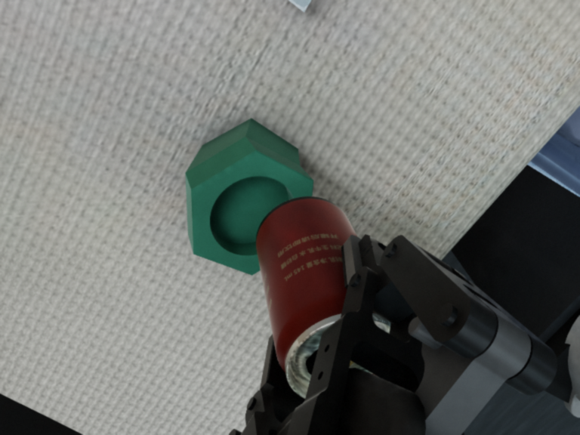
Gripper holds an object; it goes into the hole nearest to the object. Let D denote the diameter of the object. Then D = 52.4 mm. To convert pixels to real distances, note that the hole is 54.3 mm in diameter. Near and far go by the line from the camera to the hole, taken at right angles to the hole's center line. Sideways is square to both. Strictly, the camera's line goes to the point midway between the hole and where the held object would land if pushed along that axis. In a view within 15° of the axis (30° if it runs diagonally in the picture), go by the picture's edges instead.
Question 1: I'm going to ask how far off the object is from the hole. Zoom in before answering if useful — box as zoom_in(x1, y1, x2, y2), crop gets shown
zoom_in(170, 140, 420, 390)
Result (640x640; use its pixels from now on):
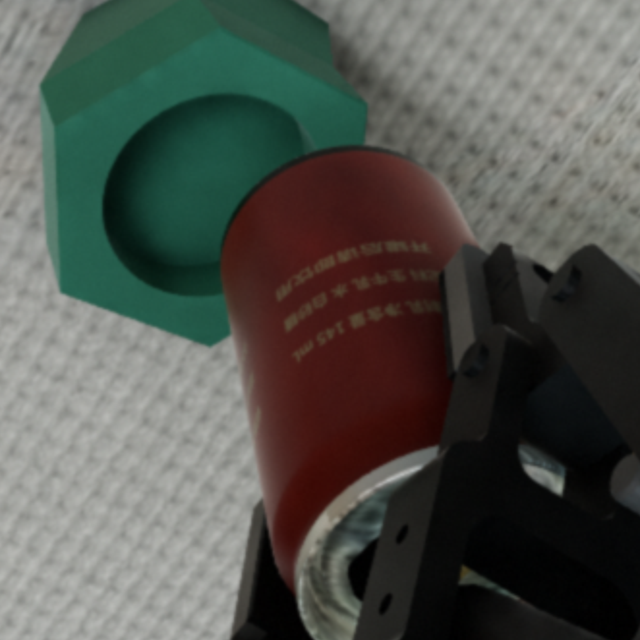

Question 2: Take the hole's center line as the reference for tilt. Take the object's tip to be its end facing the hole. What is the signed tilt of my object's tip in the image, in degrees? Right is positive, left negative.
9°

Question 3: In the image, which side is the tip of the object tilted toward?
Right
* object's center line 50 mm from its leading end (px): (396,407)
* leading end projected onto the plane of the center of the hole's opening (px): (284,170)
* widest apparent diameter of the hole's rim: 228 px
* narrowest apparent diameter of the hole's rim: 194 px
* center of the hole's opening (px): (215,199)
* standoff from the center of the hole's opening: 40.0 mm
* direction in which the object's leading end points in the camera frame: [-0.17, -0.52, 0.84]
